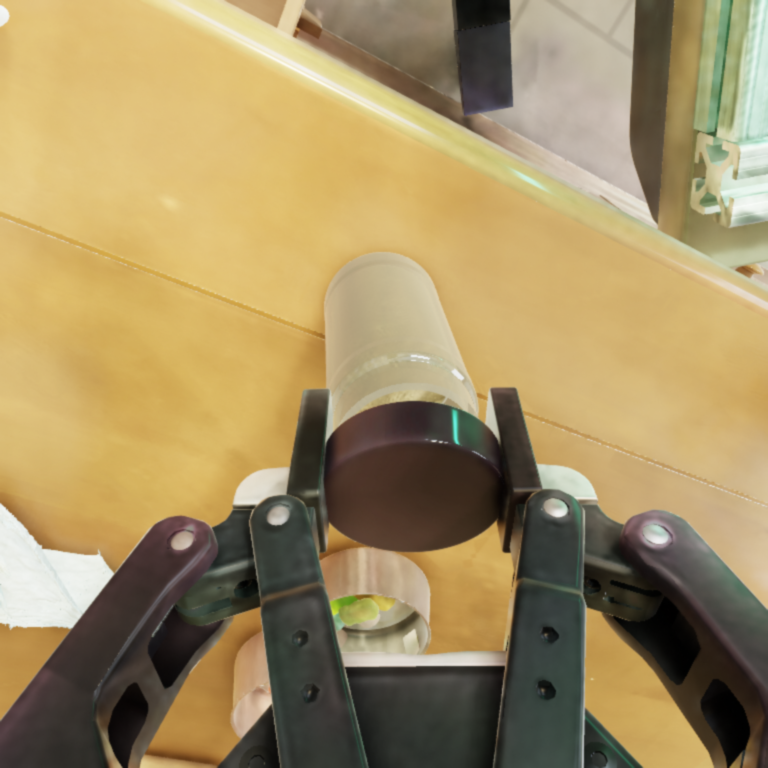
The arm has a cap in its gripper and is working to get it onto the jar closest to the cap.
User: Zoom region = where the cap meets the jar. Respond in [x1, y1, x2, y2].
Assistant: [280, 280, 560, 560]
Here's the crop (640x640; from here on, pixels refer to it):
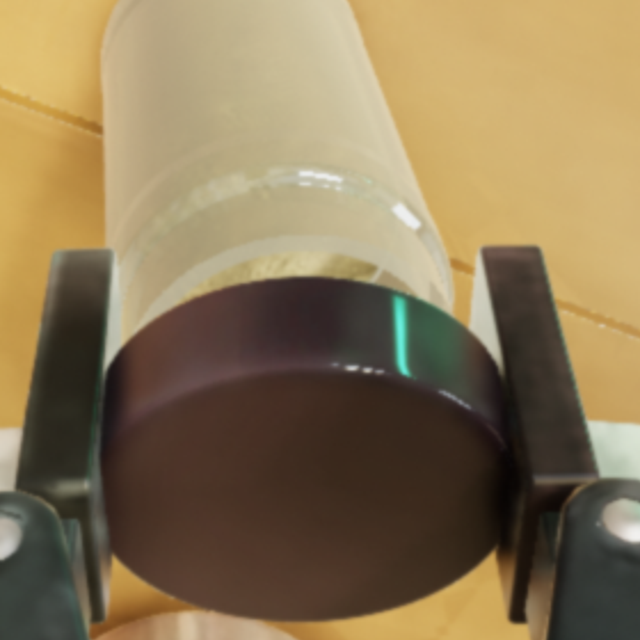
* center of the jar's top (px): (294, 379)
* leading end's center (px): (300, 418)
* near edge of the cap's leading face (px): (266, 276)
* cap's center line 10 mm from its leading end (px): (303, 494)
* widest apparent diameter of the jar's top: 345 px
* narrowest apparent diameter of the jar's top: 266 px
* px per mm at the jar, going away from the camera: 7.0
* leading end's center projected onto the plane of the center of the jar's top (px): (292, 379)
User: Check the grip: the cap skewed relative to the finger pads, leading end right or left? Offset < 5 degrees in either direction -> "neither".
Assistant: neither
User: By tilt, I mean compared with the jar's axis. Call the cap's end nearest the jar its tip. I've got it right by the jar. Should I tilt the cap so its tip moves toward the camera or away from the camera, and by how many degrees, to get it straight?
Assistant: Tip away from the camera, 10°
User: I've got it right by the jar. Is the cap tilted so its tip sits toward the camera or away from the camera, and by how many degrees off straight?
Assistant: Tip toward the camera, 10°
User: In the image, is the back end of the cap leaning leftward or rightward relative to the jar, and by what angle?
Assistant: Leftward, 7°
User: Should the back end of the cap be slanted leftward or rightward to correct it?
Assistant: It should be slanted rightward.
